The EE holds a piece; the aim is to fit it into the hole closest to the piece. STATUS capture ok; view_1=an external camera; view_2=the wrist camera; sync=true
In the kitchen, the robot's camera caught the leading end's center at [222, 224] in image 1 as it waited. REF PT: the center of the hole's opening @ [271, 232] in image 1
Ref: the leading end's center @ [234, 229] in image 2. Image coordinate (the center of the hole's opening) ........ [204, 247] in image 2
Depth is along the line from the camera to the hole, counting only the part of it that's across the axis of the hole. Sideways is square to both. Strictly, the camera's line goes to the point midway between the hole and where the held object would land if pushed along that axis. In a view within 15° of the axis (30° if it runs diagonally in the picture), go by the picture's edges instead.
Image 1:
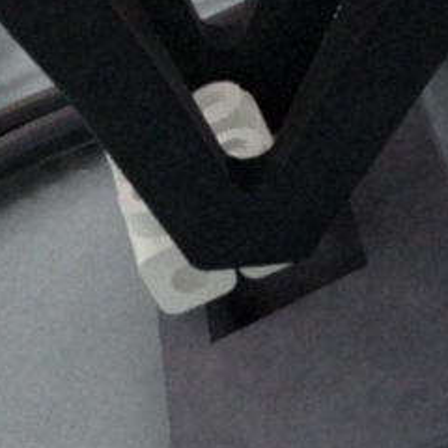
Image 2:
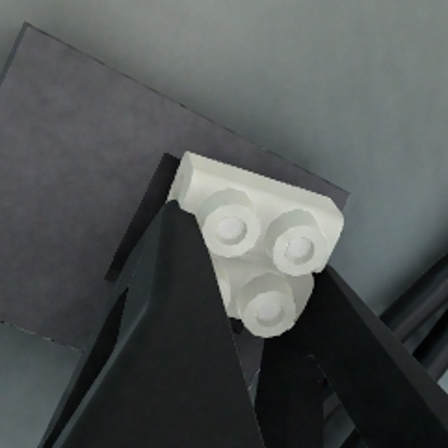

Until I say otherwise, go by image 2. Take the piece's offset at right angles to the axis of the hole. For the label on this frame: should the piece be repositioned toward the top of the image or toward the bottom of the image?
Bottom
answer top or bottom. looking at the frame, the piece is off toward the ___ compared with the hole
top
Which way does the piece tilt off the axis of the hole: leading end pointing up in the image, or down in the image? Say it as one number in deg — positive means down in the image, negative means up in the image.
-13
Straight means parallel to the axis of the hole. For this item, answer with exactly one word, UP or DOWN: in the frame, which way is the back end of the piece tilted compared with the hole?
DOWN
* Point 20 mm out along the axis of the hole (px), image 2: [231, 283]
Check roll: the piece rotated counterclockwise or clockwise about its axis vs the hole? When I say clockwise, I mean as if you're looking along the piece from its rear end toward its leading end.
Counterclockwise
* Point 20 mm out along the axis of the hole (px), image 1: [183, 141]
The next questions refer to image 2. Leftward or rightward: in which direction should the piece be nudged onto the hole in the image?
Leftward
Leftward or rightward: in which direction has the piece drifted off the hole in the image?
Rightward
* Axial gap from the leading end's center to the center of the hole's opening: 3.4 mm
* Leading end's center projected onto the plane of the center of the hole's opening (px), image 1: [236, 238]
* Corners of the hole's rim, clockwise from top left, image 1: [190, 205], [328, 127], [367, 265], [210, 344]
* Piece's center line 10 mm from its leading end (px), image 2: [245, 259]
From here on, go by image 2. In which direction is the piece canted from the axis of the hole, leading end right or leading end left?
Right
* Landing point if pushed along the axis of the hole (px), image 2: [229, 225]
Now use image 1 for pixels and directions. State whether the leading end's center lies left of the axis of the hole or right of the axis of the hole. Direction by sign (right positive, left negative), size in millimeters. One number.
-3.8
